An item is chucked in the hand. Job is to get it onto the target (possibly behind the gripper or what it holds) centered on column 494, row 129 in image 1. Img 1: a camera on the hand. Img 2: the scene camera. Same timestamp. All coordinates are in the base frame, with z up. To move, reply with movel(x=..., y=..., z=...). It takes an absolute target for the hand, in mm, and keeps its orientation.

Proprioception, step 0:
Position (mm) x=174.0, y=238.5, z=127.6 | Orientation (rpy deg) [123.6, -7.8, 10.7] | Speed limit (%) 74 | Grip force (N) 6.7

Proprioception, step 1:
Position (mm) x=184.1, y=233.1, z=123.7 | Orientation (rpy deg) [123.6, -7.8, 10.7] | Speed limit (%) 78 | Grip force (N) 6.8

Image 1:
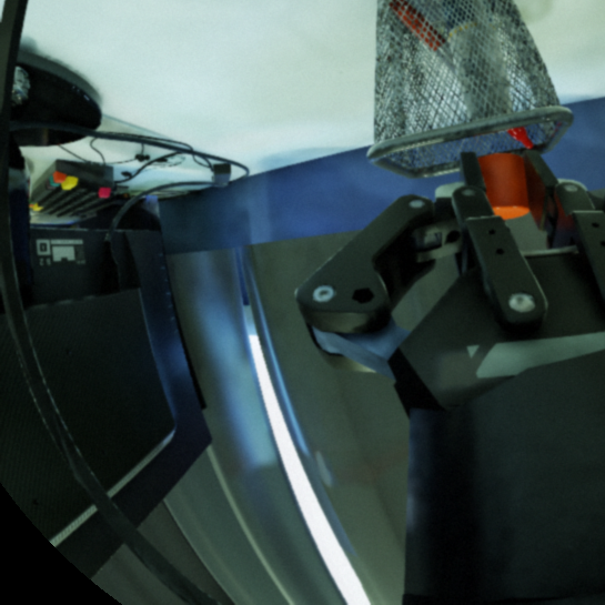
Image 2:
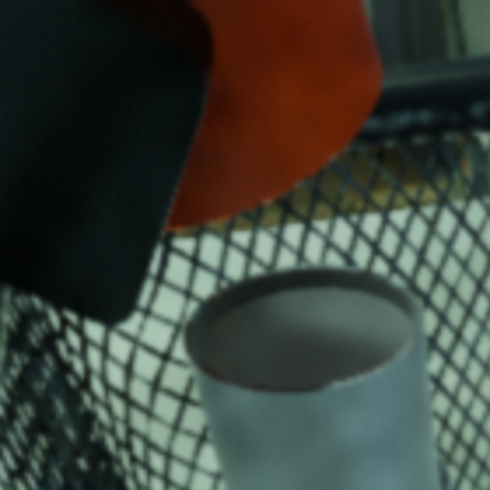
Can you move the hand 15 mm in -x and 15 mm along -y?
movel(x=169.1, y=218.1, z=123.7)
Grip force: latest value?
6.8 N
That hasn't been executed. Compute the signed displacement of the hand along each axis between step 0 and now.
x=10.1, y=-5.4, z=-3.9
